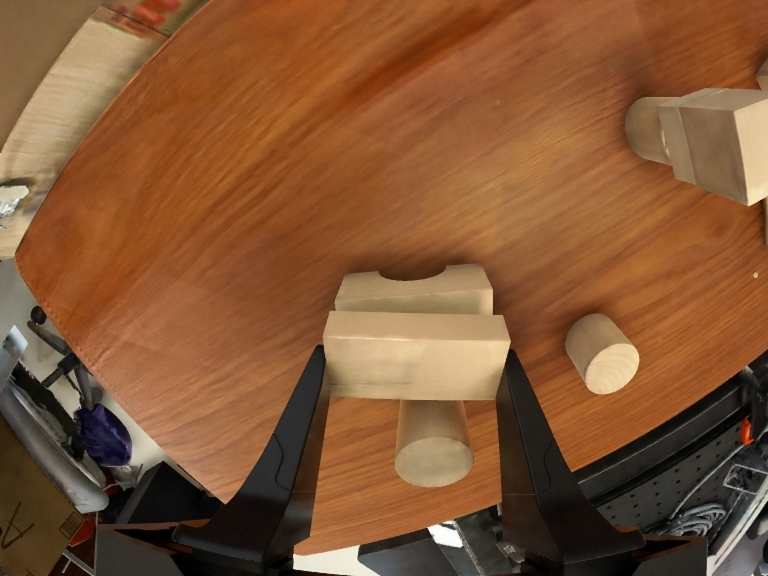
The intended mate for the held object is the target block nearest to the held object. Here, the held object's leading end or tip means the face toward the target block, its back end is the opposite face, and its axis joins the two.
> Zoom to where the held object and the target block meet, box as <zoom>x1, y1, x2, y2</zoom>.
<zoom>270, 180, 580, 490</zoom>
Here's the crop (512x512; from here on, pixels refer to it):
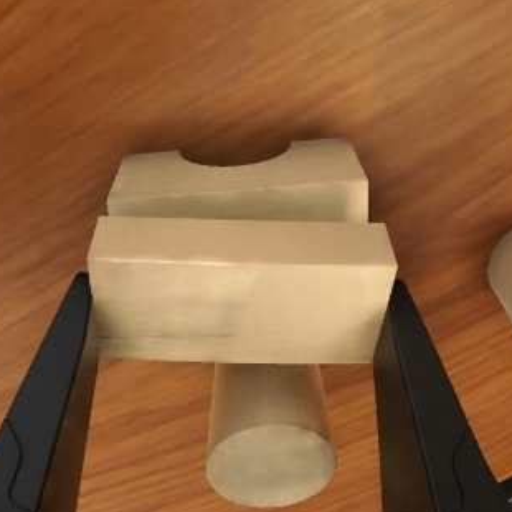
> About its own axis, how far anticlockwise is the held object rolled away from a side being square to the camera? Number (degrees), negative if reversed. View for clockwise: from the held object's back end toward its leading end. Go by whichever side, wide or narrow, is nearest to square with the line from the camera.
-4
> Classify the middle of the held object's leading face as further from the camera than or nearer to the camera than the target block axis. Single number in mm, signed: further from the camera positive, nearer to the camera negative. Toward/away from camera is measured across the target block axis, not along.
-0.5
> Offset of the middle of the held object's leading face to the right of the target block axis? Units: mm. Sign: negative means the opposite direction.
-0.3
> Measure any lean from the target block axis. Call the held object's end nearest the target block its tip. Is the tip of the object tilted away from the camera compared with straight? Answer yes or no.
no
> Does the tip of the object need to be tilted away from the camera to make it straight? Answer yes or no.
yes
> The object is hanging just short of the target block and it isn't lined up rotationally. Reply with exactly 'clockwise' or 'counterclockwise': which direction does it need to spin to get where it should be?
counterclockwise
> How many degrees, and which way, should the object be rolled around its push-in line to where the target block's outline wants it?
7° counterclockwise.
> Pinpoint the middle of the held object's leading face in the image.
x=240, y=271
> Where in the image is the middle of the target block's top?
x=240, y=246
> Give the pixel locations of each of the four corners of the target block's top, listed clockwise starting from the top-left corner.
x=103, y=199, x=369, y=178, x=367, y=288, x=124, y=306
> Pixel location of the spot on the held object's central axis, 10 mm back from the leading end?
x=240, y=303
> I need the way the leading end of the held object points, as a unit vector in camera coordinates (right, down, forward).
[0.05, -0.55, 0.83]
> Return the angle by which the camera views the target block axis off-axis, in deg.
30
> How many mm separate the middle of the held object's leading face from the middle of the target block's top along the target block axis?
11.8 mm
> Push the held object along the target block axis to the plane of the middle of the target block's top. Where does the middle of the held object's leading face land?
x=239, y=245
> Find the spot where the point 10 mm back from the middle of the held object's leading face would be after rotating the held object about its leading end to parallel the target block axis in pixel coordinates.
x=240, y=297
